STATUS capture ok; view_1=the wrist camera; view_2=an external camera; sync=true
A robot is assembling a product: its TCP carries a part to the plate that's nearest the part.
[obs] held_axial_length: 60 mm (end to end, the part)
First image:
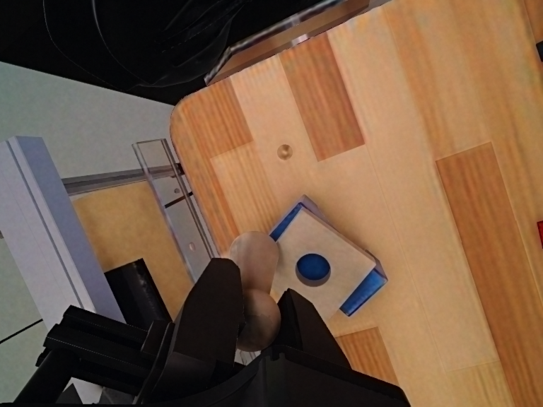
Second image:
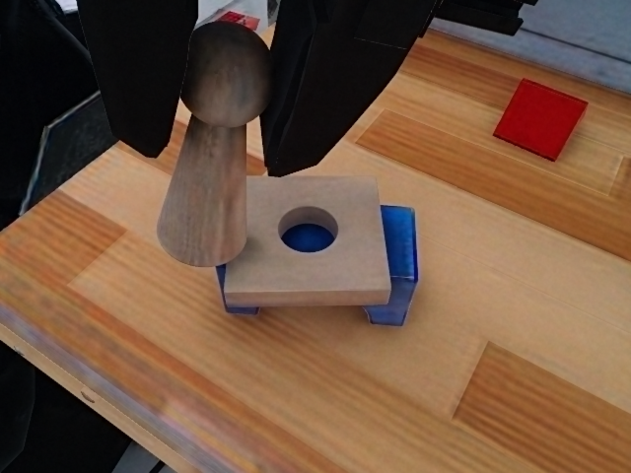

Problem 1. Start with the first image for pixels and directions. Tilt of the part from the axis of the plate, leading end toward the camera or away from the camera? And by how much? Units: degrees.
Toward, 3°
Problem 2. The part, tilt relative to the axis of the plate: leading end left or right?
Left
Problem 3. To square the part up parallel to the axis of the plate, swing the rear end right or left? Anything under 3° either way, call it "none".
Left
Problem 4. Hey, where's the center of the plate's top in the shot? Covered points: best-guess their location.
[312, 269]
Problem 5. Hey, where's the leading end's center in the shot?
[254, 253]
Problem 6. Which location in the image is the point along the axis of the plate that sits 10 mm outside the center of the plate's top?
[311, 277]
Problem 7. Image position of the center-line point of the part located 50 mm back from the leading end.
[251, 319]
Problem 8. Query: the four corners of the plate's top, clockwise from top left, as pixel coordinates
[301, 208], [377, 264], [323, 327], [251, 275]
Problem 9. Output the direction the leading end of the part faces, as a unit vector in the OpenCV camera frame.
[-0.03, -0.30, 0.95]
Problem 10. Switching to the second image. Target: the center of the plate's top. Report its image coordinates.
[306, 227]
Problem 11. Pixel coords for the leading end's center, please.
[202, 232]
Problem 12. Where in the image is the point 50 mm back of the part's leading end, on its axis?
[225, 76]
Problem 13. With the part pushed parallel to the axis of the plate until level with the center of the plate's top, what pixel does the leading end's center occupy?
[206, 250]
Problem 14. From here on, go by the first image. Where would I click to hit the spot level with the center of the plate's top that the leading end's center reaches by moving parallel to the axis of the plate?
[257, 248]
